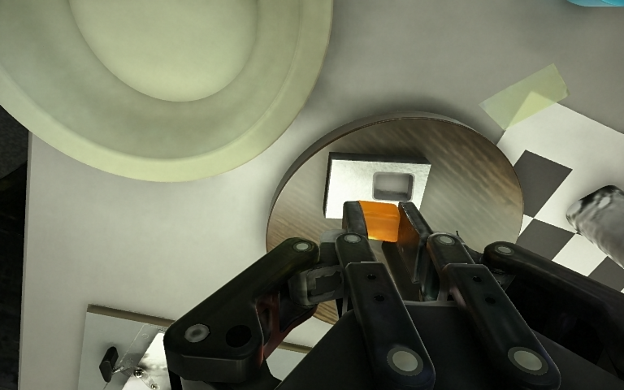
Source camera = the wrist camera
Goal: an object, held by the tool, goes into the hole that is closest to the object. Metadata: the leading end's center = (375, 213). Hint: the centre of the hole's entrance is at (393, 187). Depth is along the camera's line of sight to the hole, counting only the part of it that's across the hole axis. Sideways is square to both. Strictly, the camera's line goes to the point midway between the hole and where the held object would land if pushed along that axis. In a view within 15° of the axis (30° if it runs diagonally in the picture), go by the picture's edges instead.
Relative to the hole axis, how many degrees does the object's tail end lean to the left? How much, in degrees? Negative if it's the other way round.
9

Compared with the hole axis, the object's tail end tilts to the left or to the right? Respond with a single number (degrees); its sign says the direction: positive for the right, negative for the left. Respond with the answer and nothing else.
-9

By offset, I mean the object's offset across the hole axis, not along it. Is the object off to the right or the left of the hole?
It's off to the left.

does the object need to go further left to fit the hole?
no

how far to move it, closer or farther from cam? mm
farther, 8.1 mm

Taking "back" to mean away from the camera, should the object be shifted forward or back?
back
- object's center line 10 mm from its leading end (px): (376, 225)
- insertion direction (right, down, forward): [-0.07, -0.48, 0.87]
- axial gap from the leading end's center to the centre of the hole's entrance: 27.6 mm
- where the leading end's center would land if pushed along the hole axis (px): (364, 188)
